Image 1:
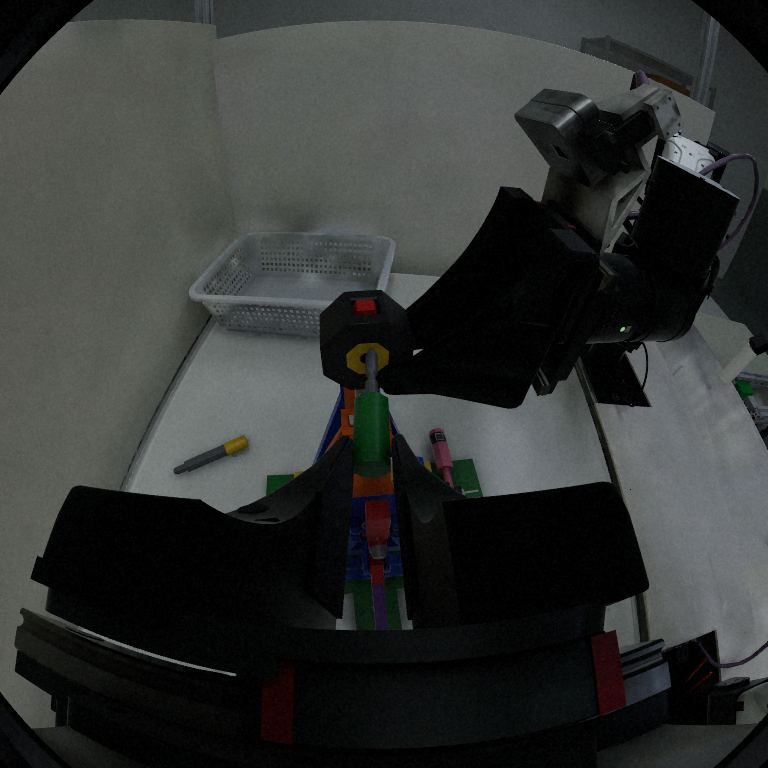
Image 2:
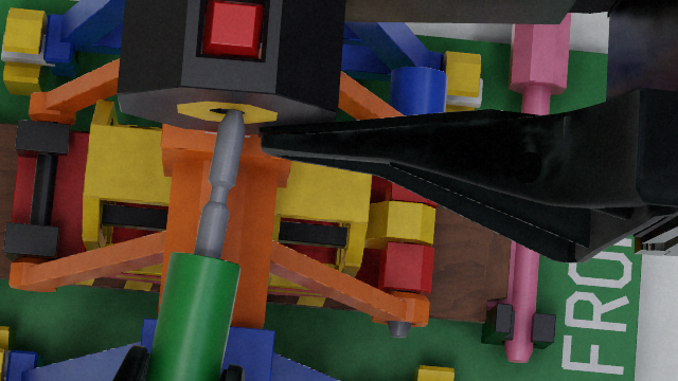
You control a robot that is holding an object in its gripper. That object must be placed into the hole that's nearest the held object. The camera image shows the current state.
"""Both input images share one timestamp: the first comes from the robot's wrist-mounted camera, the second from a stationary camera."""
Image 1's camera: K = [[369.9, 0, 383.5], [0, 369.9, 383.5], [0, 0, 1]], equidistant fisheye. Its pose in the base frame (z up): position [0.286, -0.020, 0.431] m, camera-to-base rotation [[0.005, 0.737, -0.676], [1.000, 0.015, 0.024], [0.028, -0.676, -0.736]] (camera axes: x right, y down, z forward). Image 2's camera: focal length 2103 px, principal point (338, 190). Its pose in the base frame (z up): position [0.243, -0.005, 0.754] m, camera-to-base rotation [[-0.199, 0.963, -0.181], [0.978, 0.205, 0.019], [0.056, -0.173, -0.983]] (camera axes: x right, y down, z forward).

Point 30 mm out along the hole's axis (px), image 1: (374, 403)
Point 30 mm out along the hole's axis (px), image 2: (217, 246)
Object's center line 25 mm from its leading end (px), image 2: (213, 222)

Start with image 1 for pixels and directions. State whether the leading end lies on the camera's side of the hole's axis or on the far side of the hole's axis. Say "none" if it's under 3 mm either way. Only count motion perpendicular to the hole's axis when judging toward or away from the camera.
Camera's side

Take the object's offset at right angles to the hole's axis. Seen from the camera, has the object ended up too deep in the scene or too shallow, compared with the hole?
Too shallow
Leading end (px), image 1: (371, 349)

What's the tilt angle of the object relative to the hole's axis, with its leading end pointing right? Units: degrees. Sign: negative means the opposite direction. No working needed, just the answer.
7

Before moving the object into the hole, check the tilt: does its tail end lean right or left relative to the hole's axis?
Left

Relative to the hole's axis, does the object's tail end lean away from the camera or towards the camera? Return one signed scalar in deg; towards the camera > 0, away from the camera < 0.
0
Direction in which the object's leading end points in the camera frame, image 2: [0.18, -0.97, 0.14]
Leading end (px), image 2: (235, 110)
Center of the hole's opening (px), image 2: (227, 112)
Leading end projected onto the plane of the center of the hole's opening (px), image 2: (235, 106)
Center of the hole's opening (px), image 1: (367, 358)
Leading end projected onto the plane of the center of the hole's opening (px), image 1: (371, 348)
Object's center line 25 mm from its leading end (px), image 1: (371, 387)
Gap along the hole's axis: 0.001 m
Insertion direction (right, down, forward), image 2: [0.07, -0.99, 0.16]

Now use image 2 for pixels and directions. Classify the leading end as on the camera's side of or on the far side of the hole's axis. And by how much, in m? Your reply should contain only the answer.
0.007 m to the camera's side

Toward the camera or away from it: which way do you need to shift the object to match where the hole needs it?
Away

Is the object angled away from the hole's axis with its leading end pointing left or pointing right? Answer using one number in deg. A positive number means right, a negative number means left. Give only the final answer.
7

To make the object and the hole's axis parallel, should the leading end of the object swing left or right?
Left
